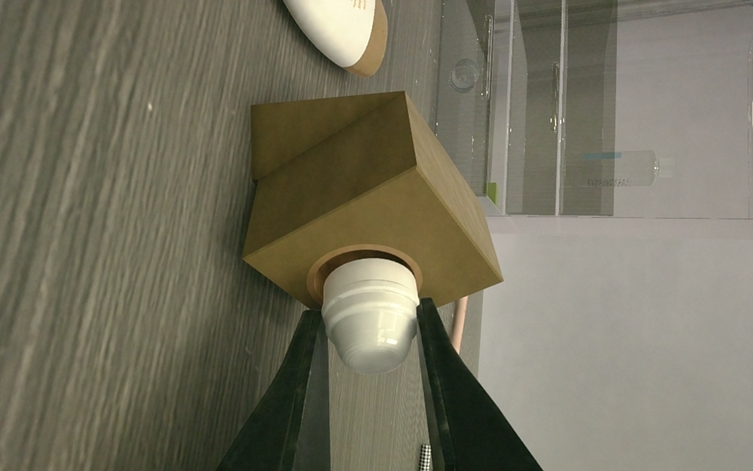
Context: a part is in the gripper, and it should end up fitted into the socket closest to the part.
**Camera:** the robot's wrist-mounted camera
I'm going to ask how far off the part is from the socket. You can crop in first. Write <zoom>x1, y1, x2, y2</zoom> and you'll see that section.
<zoom>250, 210, 440, 400</zoom>
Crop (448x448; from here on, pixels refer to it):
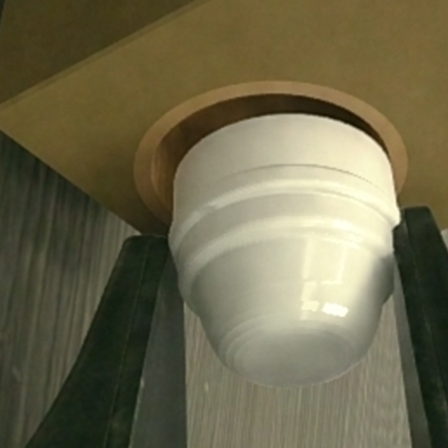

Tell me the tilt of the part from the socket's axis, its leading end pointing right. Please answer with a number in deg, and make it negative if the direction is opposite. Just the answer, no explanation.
-0.8

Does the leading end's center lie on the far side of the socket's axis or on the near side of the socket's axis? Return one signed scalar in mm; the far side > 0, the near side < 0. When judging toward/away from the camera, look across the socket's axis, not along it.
1.9
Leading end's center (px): (283, 183)
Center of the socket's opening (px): (271, 174)
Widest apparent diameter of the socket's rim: 239 px
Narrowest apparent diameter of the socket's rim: 150 px
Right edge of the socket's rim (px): (390, 169)
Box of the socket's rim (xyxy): [151, 93, 390, 243]
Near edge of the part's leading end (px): (281, 113)
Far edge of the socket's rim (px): (274, 243)
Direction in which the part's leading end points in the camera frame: [-0.06, -0.73, 0.69]

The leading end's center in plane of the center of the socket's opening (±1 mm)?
Yes
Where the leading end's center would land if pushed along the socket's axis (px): (283, 181)
